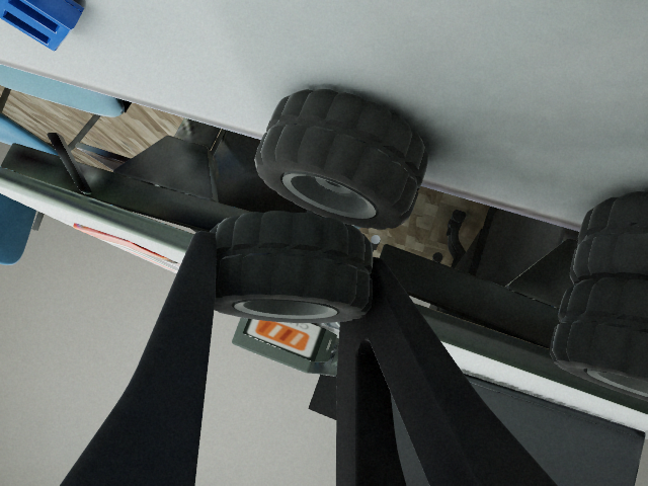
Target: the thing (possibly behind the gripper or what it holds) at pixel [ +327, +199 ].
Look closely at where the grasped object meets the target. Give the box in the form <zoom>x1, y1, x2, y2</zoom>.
<zoom>140, 80, 510, 450</zoom>
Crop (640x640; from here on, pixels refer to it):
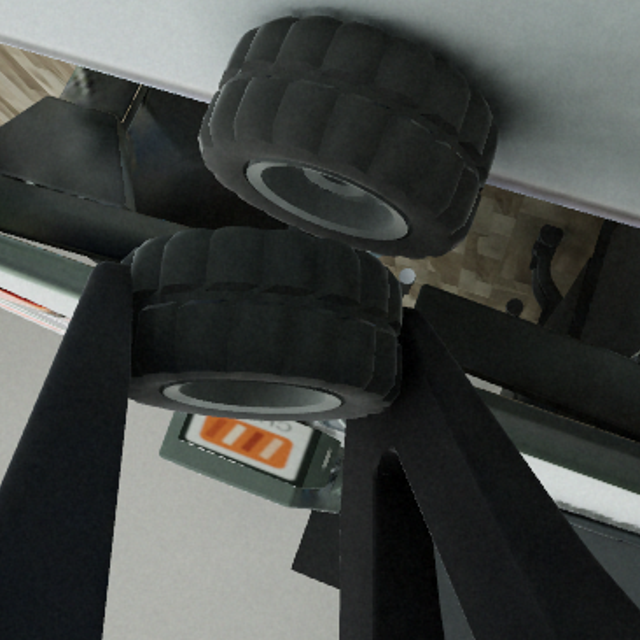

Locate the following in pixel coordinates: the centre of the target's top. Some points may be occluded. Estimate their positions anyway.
(325, 206)

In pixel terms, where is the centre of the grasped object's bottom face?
(261, 273)

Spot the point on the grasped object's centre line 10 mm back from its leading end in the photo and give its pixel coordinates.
(255, 364)

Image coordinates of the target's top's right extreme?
(452, 256)

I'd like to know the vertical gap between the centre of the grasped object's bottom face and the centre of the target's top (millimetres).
8 mm

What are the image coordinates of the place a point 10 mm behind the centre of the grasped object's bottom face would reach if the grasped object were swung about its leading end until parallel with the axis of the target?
(227, 360)

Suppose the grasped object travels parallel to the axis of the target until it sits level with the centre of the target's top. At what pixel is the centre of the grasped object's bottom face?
(289, 202)

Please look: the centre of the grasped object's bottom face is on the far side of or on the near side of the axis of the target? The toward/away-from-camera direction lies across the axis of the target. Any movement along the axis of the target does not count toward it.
far side

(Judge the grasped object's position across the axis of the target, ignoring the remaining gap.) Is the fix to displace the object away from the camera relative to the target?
No

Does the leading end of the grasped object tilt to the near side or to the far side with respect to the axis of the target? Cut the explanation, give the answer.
far side
